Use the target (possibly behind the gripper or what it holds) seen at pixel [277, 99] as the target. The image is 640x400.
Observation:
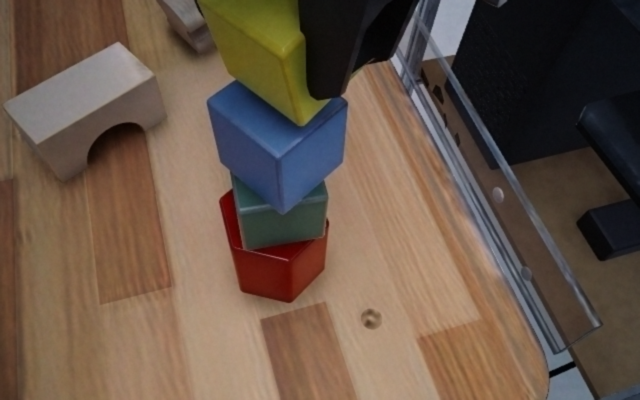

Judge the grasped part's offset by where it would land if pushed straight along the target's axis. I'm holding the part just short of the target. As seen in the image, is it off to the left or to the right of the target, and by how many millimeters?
To the right, 6.1 mm
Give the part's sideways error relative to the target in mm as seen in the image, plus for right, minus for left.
+6.1 mm
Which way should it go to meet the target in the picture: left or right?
Left
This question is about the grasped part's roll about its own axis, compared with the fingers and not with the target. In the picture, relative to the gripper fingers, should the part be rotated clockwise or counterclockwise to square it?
It should be rotated counterclockwise.
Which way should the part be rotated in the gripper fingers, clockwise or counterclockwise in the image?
Counterclockwise
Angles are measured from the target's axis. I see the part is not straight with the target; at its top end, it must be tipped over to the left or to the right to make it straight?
It must be tipped to the right.
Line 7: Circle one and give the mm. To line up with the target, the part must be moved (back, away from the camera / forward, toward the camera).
Forward, toward the camera, 5.5 mm
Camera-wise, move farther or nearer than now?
Nearer
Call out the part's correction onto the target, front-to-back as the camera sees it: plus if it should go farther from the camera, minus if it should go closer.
-5.5 mm
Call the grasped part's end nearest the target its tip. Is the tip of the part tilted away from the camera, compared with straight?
Yes
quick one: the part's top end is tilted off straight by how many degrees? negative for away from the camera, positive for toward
+7.1°
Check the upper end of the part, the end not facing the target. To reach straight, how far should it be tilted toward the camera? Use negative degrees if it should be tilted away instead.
-7.1°
